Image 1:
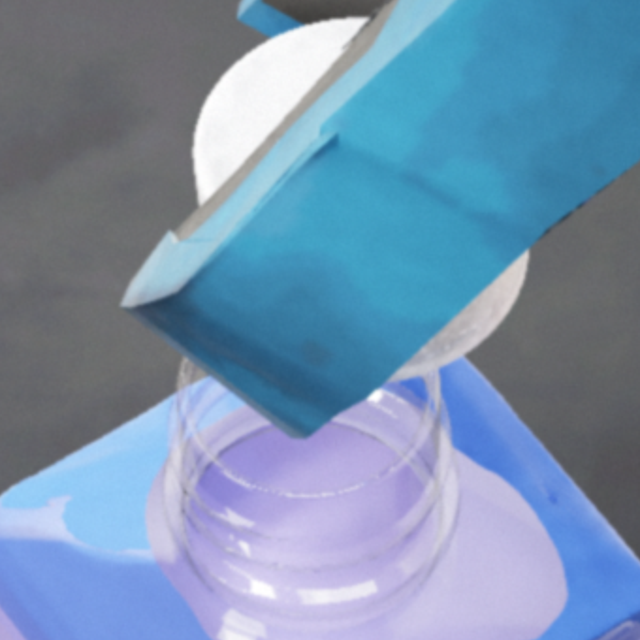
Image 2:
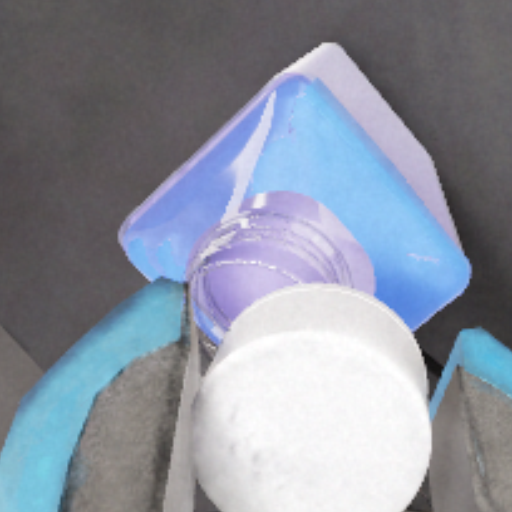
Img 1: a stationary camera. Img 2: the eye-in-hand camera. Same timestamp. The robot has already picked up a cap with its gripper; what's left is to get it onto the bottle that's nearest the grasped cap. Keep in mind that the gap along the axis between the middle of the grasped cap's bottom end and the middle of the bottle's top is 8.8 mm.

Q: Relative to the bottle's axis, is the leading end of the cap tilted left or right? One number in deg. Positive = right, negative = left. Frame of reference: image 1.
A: 7
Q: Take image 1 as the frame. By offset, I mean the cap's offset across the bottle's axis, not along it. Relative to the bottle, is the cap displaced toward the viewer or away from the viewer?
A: Away from the viewer
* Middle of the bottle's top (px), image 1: (308, 384)
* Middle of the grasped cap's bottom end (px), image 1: (366, 253)
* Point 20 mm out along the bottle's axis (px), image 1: (314, 291)
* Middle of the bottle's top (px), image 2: (250, 335)
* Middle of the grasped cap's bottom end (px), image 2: (320, 384)
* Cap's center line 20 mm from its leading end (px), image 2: (309, 437)
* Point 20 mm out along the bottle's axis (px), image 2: (229, 390)
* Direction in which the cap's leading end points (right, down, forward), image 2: [0.02, -0.31, 0.95]
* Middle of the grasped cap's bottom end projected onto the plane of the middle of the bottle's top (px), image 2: (323, 361)
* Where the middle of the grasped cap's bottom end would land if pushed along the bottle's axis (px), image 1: (363, 294)
